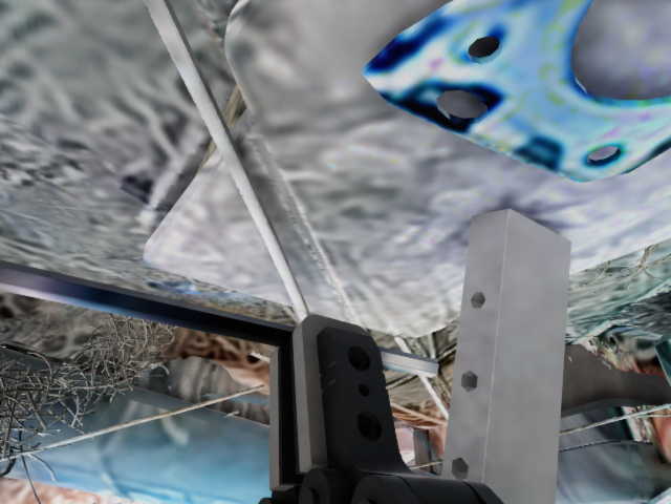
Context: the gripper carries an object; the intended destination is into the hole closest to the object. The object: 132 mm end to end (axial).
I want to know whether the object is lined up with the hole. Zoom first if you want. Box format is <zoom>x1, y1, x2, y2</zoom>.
<zoom>370, 300, 510, 440</zoom>
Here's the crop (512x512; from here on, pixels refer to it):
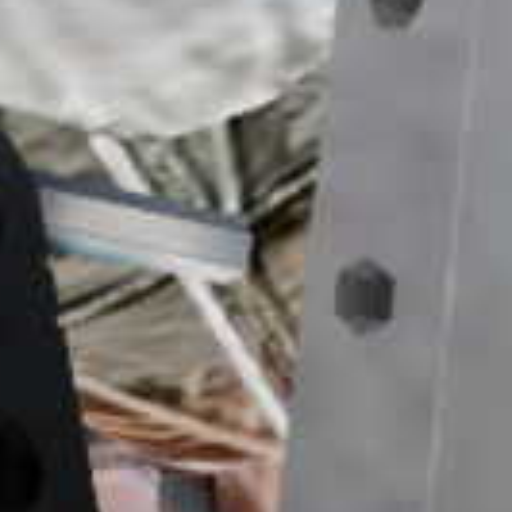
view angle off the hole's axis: 39°
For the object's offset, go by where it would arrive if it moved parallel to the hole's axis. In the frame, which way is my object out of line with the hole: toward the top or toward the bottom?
top
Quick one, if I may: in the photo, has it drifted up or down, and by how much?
Up, 1.8 mm
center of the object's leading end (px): (229, 249)
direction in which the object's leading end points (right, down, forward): [0.85, 0.28, 0.45]
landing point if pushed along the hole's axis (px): (364, 276)
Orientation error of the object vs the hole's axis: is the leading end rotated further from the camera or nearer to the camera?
nearer
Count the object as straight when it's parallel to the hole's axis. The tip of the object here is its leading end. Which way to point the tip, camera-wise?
Away from the camera.
